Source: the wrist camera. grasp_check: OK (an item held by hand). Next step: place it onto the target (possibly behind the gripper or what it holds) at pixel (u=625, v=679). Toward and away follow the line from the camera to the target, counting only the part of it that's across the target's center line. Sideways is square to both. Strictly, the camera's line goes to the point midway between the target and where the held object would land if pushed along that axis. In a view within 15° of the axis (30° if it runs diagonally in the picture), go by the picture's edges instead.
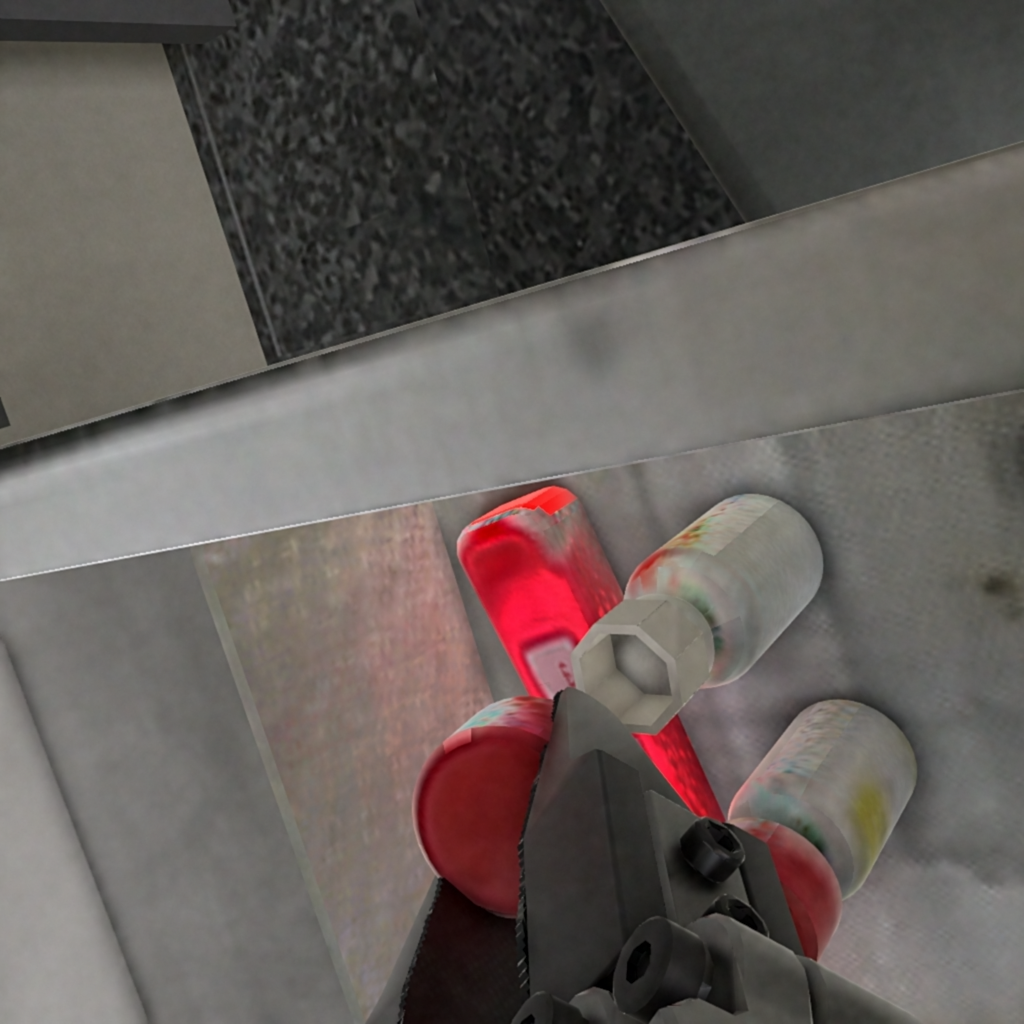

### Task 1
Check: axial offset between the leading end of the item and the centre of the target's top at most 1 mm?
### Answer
no
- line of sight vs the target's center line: 37°
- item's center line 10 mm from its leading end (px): (511, 816)
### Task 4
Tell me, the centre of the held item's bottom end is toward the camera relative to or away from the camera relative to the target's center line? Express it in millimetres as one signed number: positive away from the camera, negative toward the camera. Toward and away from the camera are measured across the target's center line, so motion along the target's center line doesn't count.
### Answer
-1
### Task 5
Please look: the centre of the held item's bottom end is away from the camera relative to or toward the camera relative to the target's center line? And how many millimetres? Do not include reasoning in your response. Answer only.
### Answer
toward, 1 mm
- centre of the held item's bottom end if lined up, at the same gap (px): (523, 774)
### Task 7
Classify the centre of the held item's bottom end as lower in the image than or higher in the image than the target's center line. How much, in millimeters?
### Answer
lower, 2 mm
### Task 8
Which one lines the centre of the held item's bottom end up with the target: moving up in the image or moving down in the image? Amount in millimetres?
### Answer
up, 2 mm
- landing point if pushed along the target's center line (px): (638, 688)
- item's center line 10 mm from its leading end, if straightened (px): (494, 826)
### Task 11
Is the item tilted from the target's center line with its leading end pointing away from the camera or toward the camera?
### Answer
away
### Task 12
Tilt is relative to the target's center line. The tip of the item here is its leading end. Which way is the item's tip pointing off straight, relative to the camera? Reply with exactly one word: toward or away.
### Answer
away
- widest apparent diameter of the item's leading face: 190 px
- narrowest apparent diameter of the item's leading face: 167 px
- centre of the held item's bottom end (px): (537, 785)
